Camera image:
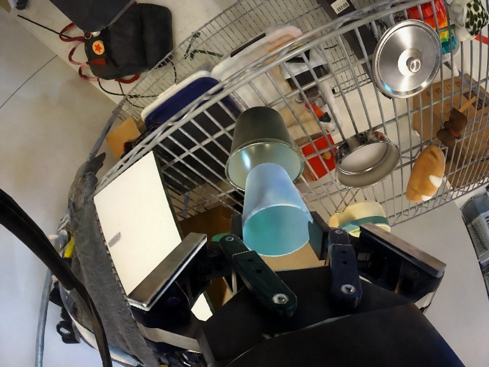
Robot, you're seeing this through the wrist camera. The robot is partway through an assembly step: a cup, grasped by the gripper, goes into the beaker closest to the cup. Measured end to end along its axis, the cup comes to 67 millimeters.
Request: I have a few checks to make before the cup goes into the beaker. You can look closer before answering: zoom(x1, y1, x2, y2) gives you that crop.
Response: zoom(170, 80, 350, 260)
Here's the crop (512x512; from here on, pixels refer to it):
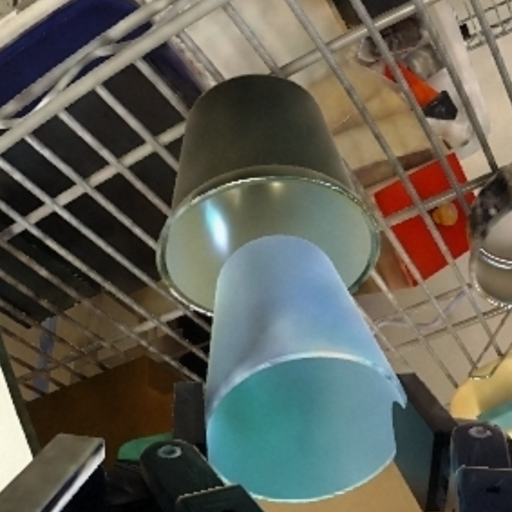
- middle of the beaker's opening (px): (269, 260)
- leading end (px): (276, 286)
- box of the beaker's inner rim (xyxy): [160, 180, 375, 322]
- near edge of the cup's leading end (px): (269, 233)
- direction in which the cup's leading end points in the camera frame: [-0.04, -0.54, 0.84]
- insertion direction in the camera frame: [-0.02, -0.80, 0.60]
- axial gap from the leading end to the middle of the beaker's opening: 7.6 mm
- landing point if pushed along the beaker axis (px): (274, 268)

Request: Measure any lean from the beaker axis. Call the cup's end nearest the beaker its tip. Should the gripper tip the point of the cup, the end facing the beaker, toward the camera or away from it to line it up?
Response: Toward the camera

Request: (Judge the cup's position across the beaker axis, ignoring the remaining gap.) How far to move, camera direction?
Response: 4.6 mm toward the camera.

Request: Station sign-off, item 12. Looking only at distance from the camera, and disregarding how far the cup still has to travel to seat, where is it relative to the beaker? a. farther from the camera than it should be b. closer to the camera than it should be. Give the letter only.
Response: a
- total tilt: 20°
